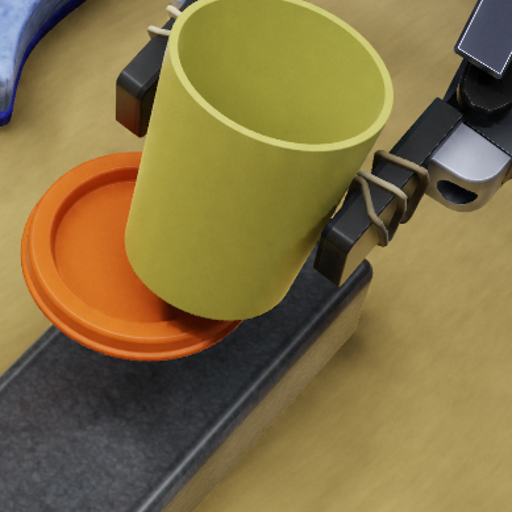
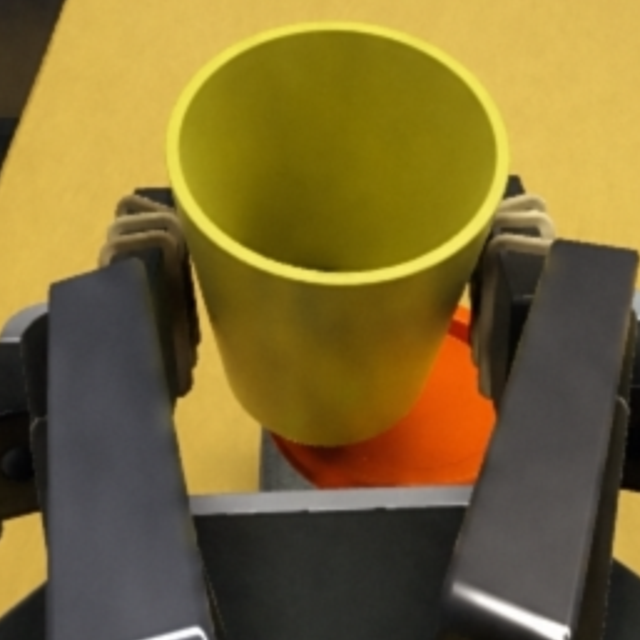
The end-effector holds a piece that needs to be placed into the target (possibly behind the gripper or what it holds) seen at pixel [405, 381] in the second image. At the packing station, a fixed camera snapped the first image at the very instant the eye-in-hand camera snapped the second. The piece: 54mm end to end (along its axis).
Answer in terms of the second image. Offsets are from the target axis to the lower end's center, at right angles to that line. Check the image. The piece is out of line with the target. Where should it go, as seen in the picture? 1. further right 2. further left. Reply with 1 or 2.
1
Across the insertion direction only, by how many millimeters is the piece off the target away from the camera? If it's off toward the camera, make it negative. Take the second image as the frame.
-3.1 mm
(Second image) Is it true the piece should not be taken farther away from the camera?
No
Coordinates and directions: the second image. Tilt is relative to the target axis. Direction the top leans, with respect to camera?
Toward the camera.
